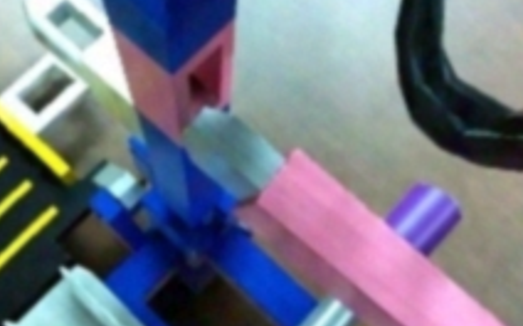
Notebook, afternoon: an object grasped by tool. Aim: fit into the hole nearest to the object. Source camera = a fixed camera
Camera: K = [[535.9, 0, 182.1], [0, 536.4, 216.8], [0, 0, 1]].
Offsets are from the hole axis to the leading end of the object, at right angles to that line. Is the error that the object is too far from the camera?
No
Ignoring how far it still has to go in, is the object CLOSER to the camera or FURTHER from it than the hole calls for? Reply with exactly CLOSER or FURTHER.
CLOSER
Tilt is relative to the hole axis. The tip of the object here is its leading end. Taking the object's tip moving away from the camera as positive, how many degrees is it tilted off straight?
-18°
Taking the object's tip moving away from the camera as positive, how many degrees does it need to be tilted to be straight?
18°
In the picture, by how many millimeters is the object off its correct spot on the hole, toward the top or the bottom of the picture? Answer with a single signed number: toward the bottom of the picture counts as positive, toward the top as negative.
+4.9 mm
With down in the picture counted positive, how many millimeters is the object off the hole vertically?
4.9 mm
